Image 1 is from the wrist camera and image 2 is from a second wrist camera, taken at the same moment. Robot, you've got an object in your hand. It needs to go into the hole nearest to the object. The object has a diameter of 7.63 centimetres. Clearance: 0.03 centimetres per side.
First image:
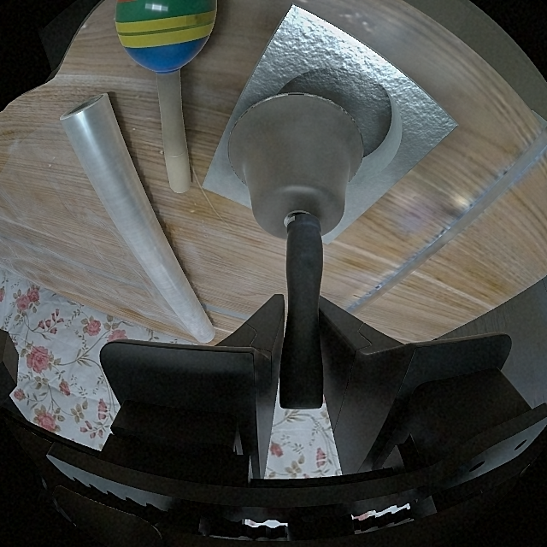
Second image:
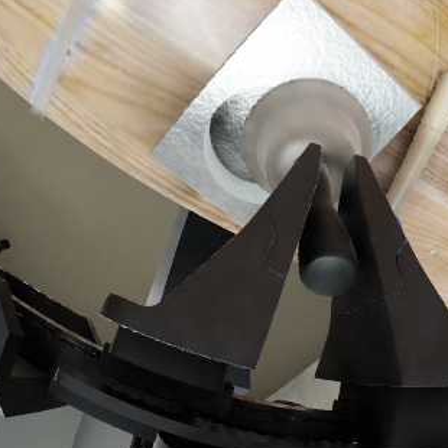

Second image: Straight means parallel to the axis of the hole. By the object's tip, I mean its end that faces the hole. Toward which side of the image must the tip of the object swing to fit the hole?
Left
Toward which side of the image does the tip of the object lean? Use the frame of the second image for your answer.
Right
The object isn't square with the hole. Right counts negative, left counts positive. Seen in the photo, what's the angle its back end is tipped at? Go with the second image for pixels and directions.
4°
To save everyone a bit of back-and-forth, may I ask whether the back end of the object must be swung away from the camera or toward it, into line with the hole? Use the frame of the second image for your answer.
Away
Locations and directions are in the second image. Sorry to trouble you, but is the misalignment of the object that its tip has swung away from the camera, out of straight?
Yes
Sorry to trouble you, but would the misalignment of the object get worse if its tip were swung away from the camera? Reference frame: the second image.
Yes
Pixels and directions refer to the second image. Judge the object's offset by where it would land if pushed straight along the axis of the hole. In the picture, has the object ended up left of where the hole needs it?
No
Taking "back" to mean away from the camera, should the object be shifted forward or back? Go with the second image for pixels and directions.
back
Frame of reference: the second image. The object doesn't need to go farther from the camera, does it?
Yes, it does.
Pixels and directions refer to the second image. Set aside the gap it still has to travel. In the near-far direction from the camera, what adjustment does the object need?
Move it farther from the camera.
